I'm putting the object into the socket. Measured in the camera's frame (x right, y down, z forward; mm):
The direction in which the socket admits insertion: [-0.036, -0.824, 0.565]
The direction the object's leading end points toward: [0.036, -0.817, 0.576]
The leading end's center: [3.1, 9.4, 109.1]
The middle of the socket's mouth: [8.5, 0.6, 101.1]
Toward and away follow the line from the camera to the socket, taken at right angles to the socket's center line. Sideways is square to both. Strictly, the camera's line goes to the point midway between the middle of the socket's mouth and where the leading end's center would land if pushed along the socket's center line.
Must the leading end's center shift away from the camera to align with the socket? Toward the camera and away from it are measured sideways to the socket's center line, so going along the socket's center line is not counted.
no
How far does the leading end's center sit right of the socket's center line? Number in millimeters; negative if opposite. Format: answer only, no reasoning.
-6.5
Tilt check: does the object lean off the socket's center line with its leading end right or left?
right
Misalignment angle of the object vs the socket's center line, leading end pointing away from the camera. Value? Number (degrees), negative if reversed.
1
